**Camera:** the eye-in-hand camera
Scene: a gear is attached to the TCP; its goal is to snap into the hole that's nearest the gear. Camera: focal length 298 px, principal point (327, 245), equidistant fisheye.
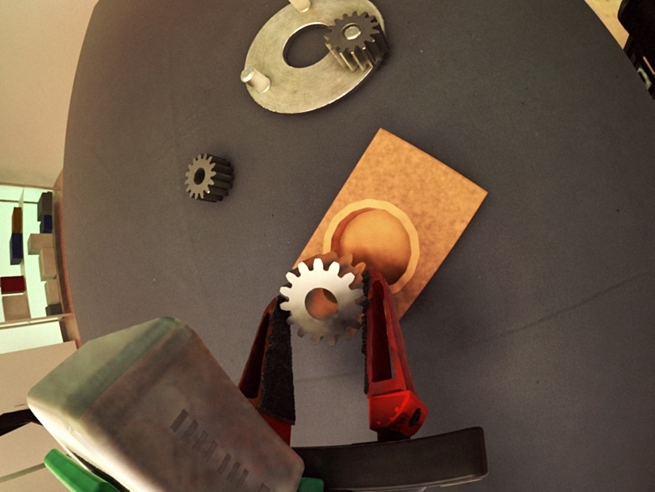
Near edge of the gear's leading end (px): (374, 280)
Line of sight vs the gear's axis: 22°
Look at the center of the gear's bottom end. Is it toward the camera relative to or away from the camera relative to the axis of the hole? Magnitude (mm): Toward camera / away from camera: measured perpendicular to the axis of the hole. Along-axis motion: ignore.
18.0 mm away
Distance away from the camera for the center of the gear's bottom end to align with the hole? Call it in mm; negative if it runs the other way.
-18.0
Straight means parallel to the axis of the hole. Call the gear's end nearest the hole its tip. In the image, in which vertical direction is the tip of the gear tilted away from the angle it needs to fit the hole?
Up
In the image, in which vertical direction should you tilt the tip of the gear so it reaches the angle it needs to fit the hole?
Down
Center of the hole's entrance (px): (369, 249)
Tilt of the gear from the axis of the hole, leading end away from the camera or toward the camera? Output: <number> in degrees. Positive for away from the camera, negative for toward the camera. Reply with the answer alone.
4
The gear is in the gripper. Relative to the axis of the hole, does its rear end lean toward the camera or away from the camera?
Toward
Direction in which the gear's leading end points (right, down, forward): [0.31, -0.12, 0.94]
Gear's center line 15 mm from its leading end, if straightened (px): (324, 294)
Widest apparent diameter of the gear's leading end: 79 px
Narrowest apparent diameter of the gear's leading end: 73 px
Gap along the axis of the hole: 16.4 mm
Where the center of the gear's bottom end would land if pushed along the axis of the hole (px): (347, 285)
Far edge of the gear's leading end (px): (301, 297)
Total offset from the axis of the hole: 24.9 mm
